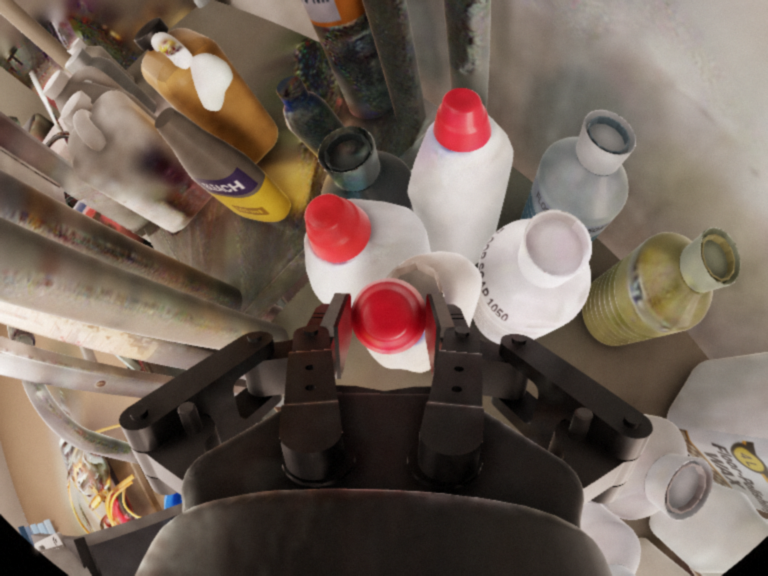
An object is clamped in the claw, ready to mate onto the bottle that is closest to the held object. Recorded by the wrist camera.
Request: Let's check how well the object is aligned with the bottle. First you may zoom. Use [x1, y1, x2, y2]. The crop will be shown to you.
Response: [290, 190, 470, 370]
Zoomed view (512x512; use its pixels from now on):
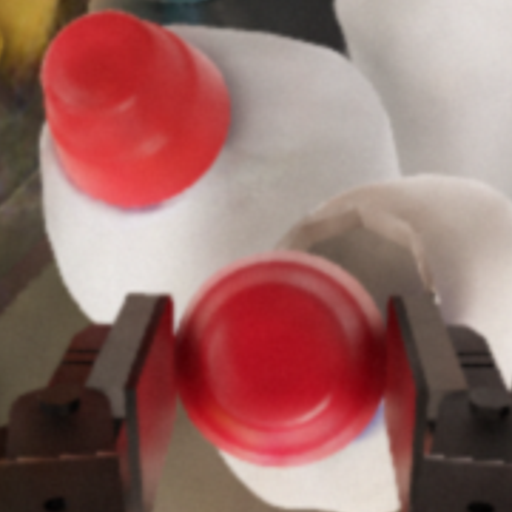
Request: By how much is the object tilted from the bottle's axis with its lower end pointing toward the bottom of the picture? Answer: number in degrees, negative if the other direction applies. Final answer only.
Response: -9
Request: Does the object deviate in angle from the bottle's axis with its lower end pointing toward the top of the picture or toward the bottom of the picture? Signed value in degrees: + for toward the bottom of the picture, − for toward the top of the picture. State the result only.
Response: -9
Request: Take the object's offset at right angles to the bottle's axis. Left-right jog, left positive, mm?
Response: -11 mm
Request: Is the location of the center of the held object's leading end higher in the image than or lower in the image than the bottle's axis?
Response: Lower
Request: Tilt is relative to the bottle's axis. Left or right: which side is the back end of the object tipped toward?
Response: Right
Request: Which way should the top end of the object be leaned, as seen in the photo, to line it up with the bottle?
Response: Left
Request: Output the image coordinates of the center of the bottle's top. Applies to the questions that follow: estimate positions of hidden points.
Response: (349, 282)
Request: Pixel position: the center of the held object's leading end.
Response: (281, 359)
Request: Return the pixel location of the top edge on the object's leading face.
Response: (280, 250)
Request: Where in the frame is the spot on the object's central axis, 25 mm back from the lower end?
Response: (274, 357)
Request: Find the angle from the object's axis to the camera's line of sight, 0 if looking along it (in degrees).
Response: 2°
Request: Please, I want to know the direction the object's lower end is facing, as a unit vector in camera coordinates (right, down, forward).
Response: [0.05, 0.09, 1.00]
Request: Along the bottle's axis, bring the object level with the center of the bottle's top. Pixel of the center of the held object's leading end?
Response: (285, 362)
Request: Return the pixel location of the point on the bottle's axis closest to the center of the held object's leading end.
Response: (346, 277)
